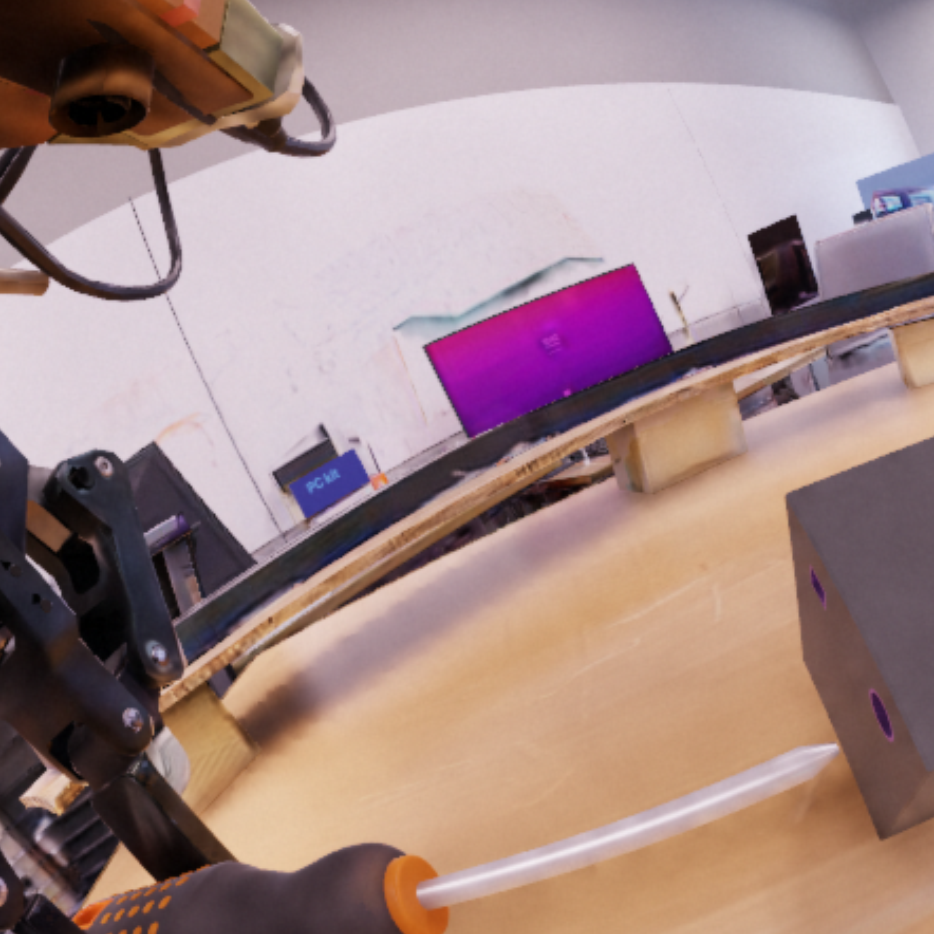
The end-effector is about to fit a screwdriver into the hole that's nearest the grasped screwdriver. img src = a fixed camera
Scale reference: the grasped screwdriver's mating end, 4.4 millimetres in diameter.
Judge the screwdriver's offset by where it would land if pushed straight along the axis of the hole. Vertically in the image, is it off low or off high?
Low
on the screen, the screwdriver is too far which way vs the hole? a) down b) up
a
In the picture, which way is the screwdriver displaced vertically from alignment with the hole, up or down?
Down
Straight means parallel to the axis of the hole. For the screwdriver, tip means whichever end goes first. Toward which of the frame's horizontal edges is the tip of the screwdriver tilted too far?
Toward the top edge
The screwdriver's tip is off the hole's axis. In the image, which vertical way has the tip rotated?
Up
